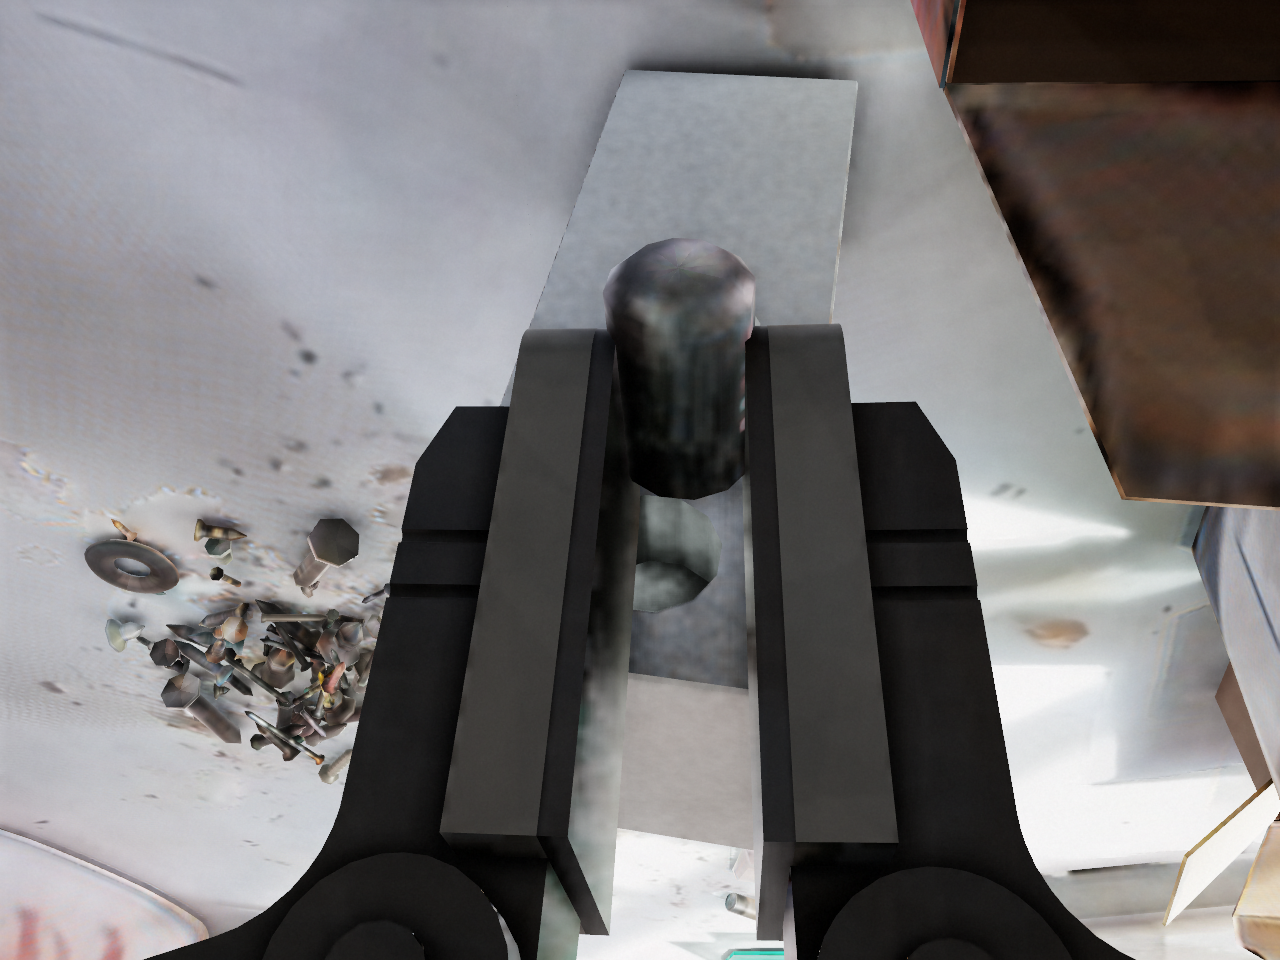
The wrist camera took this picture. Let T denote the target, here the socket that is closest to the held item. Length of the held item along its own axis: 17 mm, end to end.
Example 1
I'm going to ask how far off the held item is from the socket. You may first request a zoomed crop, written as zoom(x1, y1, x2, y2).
zoom(450, 190, 990, 730)
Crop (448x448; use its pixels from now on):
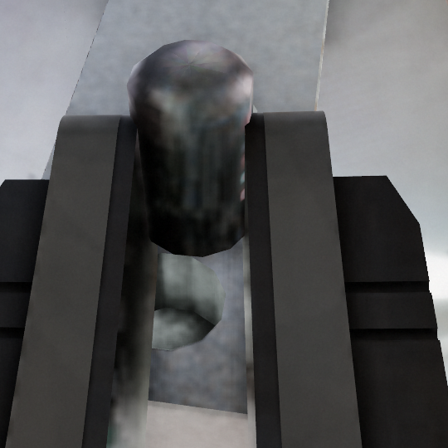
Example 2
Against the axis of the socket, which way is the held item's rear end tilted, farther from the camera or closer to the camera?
Farther
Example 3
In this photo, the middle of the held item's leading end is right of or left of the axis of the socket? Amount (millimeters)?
Right, 3.6 mm
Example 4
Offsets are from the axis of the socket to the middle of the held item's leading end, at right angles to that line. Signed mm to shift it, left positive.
3.6 mm
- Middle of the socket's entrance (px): x=165, y=299
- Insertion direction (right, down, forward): [0.06, 0.64, 0.77]
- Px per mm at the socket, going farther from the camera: 7.7
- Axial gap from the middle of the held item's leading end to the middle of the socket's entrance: 12.8 mm
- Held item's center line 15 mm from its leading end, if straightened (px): x=193, y=94
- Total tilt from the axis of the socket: 4°
